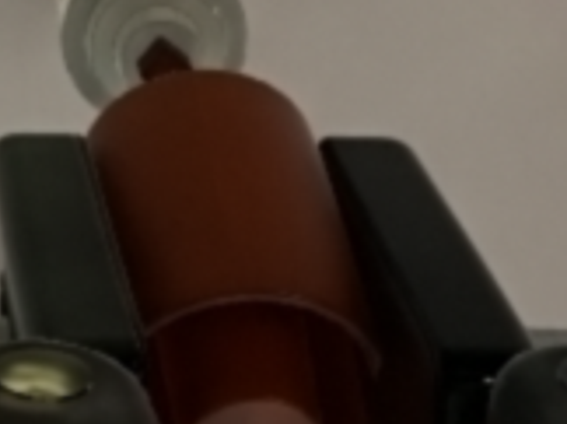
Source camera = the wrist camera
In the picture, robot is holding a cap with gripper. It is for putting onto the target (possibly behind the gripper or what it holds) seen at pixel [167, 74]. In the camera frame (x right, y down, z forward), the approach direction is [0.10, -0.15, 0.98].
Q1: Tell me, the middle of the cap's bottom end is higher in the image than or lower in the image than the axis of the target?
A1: Lower
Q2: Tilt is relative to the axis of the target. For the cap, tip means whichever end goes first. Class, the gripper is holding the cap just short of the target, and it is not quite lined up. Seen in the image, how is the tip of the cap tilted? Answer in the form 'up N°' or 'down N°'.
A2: up 24.5°
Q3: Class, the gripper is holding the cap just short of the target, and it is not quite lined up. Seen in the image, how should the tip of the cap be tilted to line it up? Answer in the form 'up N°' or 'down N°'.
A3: down 24.5°
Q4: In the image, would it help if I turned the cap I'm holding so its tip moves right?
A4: Yes
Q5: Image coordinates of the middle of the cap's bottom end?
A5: x=195, y=162
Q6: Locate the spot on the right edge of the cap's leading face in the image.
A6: x=315, y=161
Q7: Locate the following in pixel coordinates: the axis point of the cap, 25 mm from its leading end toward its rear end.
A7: x=242, y=392
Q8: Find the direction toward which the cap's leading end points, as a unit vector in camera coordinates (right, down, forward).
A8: [0.03, -0.55, 0.83]
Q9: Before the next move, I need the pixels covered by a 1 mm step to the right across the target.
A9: 11.4
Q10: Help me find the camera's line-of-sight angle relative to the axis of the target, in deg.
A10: 12.0 deg
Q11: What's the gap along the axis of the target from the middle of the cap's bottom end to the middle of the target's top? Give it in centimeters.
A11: Can't tell exactly from nearly end-on: probably 2.3 to 4.4 cm. A side view would help.
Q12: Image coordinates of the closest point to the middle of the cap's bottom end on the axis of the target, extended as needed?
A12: x=192, y=141
